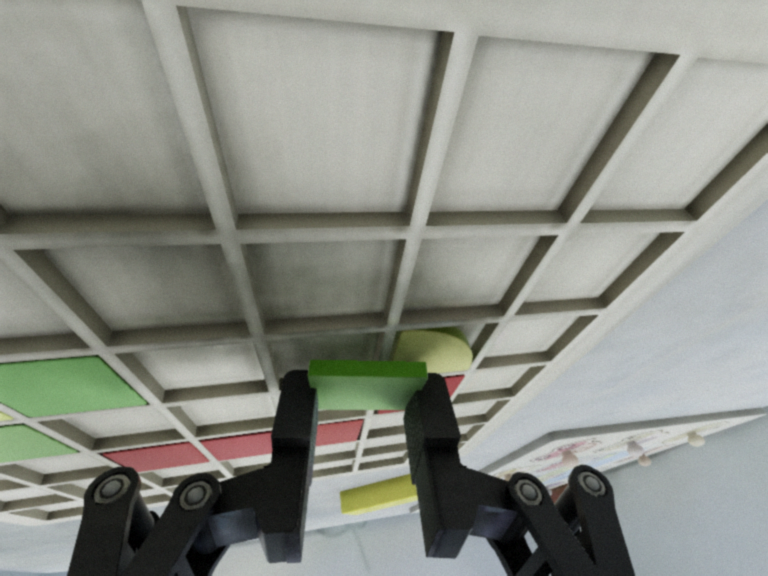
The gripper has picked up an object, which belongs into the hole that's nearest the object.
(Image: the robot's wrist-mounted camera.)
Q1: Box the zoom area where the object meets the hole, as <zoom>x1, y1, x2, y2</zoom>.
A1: <zoom>210, 196, 590, 576</zoom>
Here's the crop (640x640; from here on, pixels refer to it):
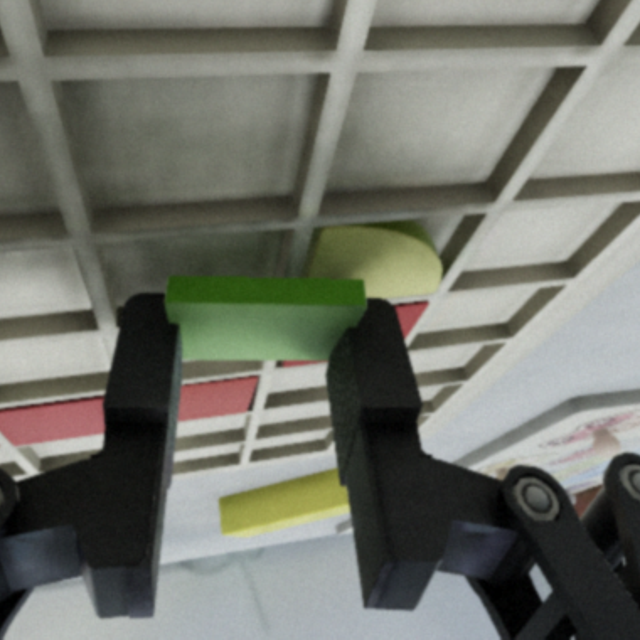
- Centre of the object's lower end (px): [262, 311]
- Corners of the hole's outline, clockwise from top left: [93, 244], [295, 228], [276, 310], [115, 328]
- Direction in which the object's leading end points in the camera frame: [-0.02, -0.83, 0.56]
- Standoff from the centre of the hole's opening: 6 mm
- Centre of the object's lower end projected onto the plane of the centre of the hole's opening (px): [257, 274]
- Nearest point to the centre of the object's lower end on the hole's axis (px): [201, 320]

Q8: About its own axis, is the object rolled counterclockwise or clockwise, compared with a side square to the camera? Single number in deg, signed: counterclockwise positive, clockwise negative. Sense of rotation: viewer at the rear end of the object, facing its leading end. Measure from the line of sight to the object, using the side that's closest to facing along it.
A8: -3

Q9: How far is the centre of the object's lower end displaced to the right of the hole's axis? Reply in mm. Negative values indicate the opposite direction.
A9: 9

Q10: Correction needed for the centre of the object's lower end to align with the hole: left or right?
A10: Left

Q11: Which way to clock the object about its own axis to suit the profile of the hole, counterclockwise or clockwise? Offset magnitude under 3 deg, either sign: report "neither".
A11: neither

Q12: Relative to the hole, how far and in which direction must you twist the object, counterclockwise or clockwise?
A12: Twist it 2° clockwise.

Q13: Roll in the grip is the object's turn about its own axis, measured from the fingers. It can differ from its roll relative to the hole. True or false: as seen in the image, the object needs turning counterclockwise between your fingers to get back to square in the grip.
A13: False

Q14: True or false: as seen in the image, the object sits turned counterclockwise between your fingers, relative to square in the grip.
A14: True

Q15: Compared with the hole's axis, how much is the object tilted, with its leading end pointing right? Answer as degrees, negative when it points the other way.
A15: 8

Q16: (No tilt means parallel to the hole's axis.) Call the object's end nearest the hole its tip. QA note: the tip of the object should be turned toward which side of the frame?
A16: Left

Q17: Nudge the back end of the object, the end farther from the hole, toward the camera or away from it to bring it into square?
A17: Toward the camera
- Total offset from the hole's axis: 9 mm
